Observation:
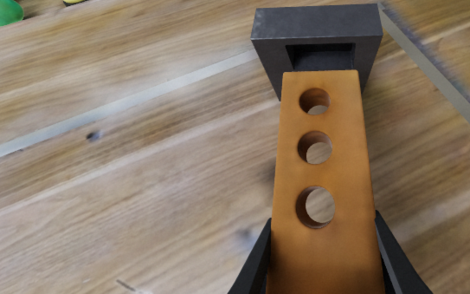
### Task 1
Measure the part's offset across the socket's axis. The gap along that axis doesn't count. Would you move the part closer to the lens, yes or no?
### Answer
No
